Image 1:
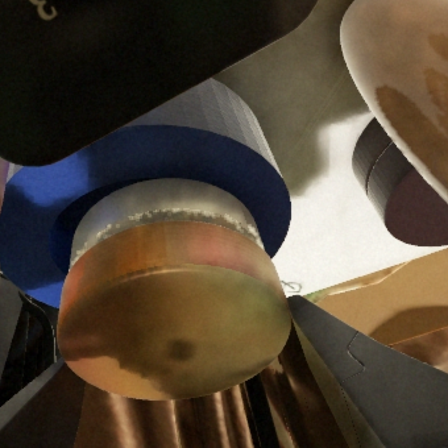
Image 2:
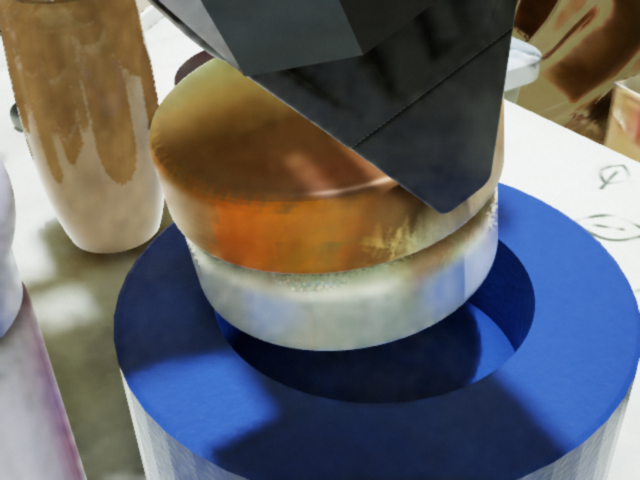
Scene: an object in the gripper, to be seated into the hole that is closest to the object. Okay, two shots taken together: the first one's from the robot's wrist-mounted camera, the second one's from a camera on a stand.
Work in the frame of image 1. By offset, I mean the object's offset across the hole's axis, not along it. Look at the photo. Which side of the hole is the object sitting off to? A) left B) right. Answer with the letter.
B

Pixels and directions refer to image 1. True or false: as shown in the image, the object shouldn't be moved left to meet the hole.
False

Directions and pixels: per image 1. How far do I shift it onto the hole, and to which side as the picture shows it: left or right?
8 mm to the left

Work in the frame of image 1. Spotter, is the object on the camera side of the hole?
Yes

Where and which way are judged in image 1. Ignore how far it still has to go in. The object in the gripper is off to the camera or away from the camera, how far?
To the camera, 4 mm.

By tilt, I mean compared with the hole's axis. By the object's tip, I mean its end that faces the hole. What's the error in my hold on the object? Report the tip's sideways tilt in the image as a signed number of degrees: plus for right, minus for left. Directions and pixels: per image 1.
2.0°

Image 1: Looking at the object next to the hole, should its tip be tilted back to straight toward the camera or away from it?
Its tip should be tilted back toward the camera.

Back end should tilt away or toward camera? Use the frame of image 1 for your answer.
away

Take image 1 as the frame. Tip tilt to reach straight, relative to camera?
7.0° toward the camera.
